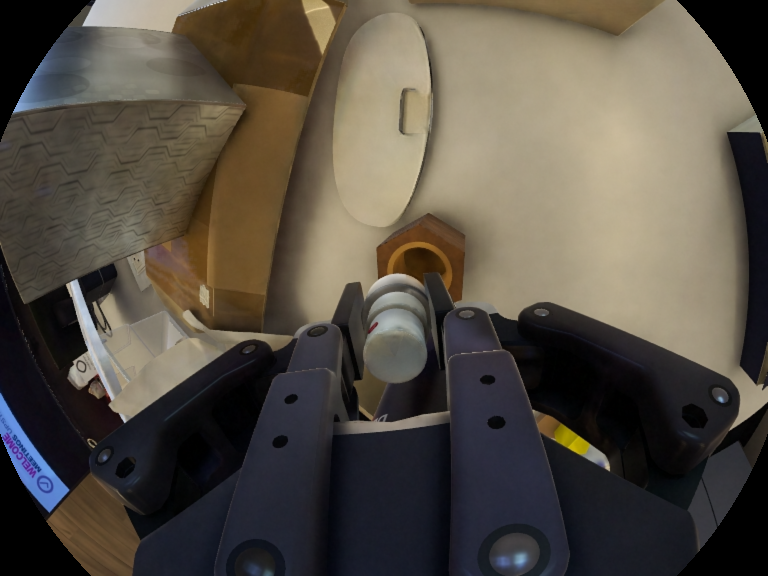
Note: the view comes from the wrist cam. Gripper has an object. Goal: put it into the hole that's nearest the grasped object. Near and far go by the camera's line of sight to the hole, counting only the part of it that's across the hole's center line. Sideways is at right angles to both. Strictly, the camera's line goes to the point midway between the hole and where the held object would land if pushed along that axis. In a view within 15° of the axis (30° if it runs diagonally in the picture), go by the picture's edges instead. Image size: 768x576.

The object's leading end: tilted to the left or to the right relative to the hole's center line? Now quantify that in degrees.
9° left
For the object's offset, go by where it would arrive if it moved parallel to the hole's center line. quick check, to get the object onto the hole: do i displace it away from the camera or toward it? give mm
toward the camera, 3 mm
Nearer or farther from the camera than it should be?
farther
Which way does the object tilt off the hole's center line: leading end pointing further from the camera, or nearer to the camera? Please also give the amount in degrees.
14° further
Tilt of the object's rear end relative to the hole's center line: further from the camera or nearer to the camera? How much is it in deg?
14° nearer
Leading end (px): (397,305)
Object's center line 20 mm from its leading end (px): (397,322)
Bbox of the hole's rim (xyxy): [392, 247, 446, 299]
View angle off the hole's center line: 23°
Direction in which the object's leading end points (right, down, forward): [0.05, -0.26, 0.97]
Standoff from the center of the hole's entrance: 34 mm
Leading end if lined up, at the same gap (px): (405,303)
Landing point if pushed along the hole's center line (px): (413,275)
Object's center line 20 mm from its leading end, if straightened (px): (384,329)
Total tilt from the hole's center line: 17°
